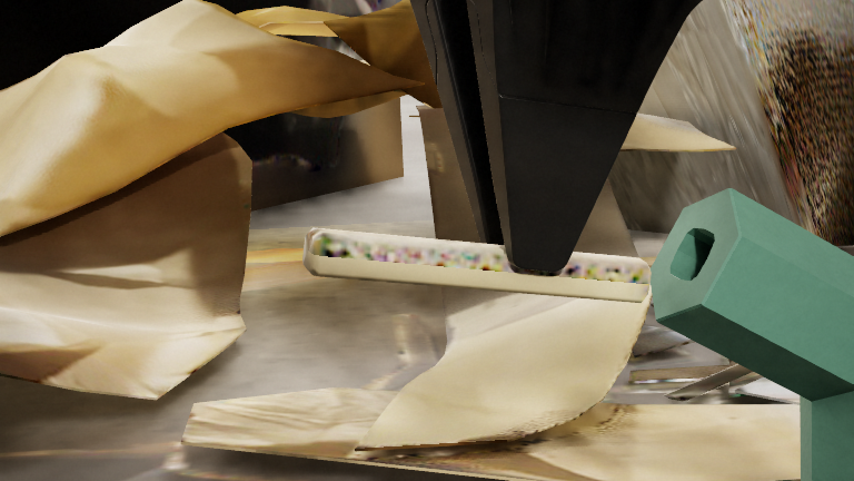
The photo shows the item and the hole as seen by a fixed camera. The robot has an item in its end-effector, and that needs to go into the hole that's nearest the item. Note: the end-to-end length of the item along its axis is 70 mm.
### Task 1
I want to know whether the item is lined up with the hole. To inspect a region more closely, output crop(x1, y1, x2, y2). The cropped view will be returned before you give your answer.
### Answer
crop(430, 110, 770, 450)
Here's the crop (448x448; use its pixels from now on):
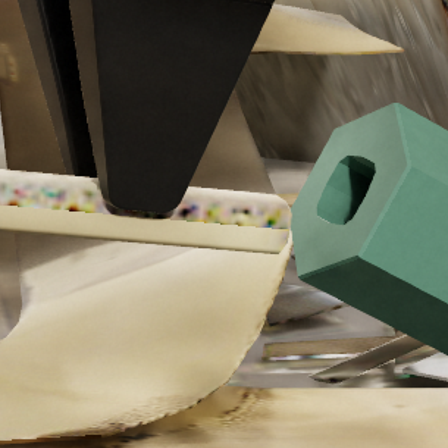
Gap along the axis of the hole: 5.8 mm

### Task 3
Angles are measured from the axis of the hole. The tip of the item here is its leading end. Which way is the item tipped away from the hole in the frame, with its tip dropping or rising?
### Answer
rising

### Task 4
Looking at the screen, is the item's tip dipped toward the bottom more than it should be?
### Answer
No
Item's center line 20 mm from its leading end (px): (160, 214)

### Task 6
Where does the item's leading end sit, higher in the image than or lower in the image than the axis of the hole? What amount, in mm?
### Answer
Lower, 9.5 mm

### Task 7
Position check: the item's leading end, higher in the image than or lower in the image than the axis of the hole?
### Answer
Lower

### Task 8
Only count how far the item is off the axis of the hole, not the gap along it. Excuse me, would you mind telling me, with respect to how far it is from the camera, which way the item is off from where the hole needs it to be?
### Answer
Too far from the camera

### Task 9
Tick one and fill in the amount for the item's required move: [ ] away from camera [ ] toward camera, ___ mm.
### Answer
Toward camera, 2.6 mm
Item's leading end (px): (279, 224)
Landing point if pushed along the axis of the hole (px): (309, 240)
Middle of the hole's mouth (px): (345, 189)
